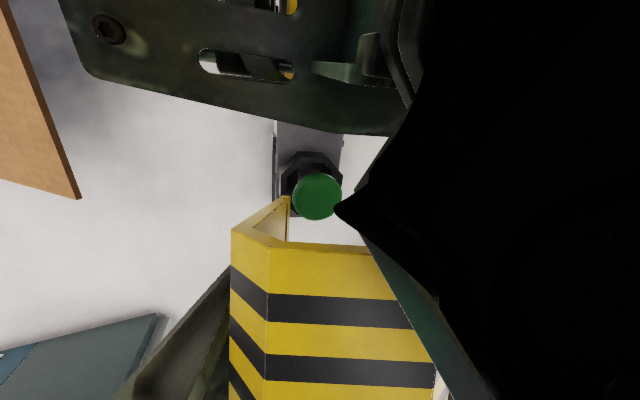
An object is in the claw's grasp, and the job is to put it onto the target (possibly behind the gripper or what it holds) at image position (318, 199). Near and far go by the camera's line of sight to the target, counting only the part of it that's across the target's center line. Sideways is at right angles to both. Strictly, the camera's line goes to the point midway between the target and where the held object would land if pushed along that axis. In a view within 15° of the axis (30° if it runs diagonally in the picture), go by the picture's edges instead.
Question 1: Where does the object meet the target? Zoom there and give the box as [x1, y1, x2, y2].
[180, 90, 490, 400]
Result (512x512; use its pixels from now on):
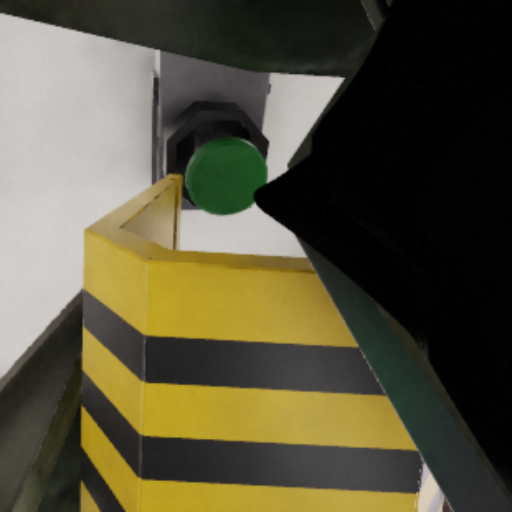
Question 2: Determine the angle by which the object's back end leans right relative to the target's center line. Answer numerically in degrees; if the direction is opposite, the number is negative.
-4
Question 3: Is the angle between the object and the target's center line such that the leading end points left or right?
Right
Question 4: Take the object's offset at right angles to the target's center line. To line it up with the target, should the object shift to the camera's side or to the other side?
the camera's side
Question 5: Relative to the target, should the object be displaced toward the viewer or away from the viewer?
Toward the viewer
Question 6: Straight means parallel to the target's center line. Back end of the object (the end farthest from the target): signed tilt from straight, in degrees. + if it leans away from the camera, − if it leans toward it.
-23°
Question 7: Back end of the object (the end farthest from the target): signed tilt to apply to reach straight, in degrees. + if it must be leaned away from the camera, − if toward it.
23°
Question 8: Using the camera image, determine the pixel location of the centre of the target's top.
(229, 181)
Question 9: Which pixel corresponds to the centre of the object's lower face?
(247, 247)
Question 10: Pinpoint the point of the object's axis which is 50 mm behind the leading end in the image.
(258, 315)
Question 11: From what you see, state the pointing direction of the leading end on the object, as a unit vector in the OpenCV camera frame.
[0.00, -0.13, 0.99]
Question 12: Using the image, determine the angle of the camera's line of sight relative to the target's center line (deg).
29 degrees
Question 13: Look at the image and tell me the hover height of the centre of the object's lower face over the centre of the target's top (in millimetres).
18.1 mm
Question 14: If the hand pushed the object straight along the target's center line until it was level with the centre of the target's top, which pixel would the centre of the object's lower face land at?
(234, 221)
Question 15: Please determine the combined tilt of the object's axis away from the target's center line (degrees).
23 degrees
